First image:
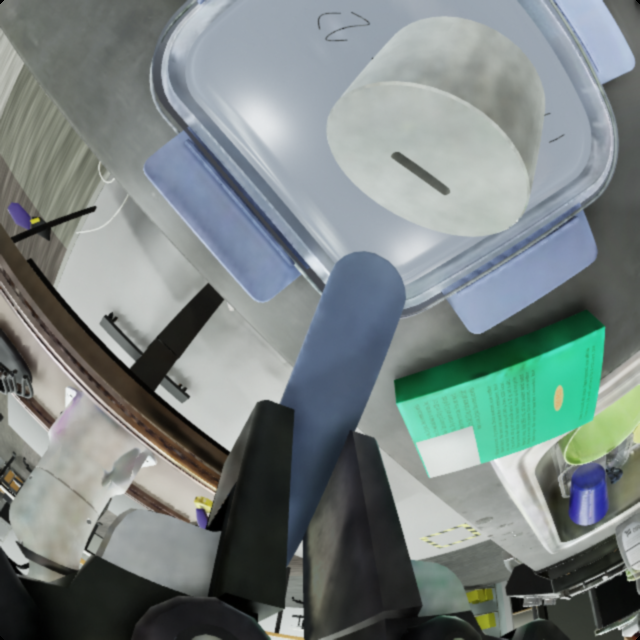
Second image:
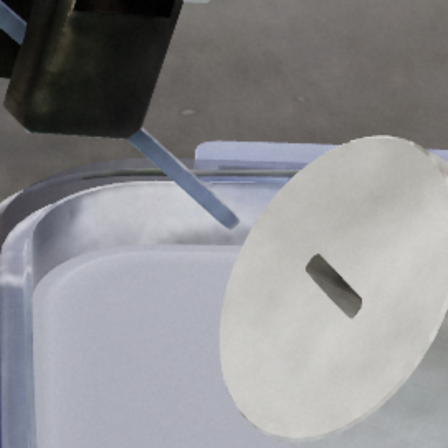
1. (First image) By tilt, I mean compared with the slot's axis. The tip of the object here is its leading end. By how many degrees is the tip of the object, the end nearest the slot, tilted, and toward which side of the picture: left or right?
6° to the left

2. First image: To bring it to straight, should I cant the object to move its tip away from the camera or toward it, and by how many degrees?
Tip toward the camera, 9°

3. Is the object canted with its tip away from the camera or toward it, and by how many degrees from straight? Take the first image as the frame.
Tip away from the camera, 9°

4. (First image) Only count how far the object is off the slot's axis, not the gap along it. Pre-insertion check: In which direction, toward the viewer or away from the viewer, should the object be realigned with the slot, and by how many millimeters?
Away from the viewer, 2.1 mm

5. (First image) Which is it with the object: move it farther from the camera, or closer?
Move it farther from the camera, 2.1 mm.

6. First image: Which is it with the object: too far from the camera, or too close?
Too close to the camera, 2.1 mm.
